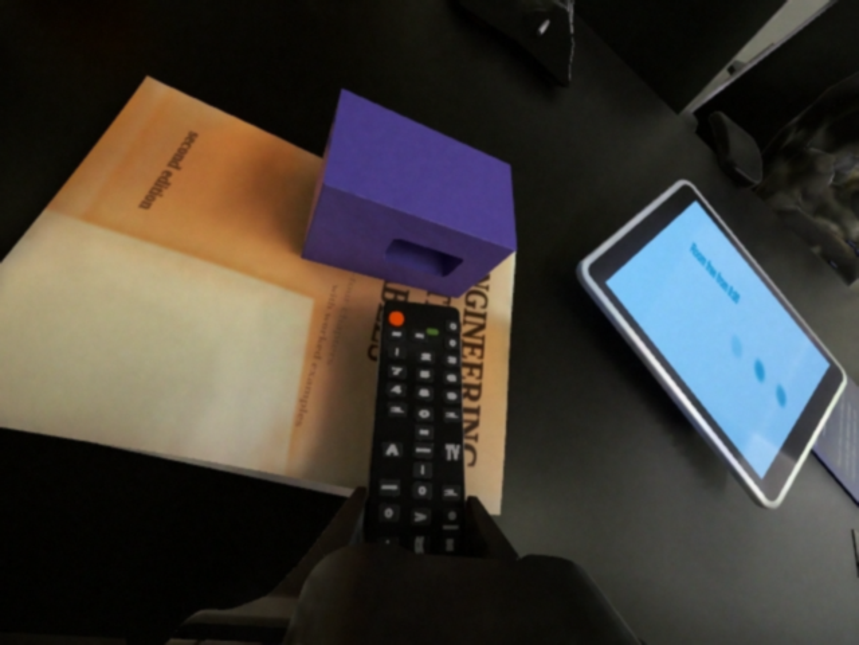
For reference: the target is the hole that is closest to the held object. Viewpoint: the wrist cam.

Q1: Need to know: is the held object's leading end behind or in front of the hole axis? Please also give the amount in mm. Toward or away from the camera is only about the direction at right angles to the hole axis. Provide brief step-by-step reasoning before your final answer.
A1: Leading end at (419, 309), hole at (422, 259)
Gap along the axis ≈ 28.6 mm
Pushed straight in, it lands at (421, 262)
Its miss has a component of 3.4 px away from the viewer
Scale that way ≈ 1.04 px/mm
Offset = 3.4 / 1.04 = 3.3 mm
Final answer: 3.3 mm behind
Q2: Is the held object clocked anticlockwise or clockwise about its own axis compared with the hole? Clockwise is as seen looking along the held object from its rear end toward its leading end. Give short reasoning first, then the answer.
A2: Across its leading end, its midline runs from (384, 305) to (453, 313)
Matched to the hole, that would run from (386, 302) to (450, 315)
So it's rolled about 12° anticlockwise
Final answer: Anticlockwise
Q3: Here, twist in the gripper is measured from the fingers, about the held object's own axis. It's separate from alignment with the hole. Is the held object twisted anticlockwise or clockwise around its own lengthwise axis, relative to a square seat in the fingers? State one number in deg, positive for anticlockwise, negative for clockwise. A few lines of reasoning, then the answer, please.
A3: Across its leading end, its midline runs from (384, 305) to (453, 313)
Square in the fingers, that would run from (384, 307) to (454, 311)
So it's rolled about 7° clockwise
Final answer: -7
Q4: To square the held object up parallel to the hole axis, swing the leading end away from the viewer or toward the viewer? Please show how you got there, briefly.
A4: If it were straight, the held object would be seen about 63° from end-on
It's seen about 67° from end-on
Its rear end leans 67 - 63 = 4° away from the viewer, so its leading end points toward the viewer
Final answer: Away
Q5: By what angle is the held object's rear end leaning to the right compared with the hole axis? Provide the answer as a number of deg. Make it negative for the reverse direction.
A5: +1
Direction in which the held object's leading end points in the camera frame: [0.02, -0.94, 0.35]
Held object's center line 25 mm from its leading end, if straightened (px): (417, 355)
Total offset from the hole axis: 3.3 mm
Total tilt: 4°
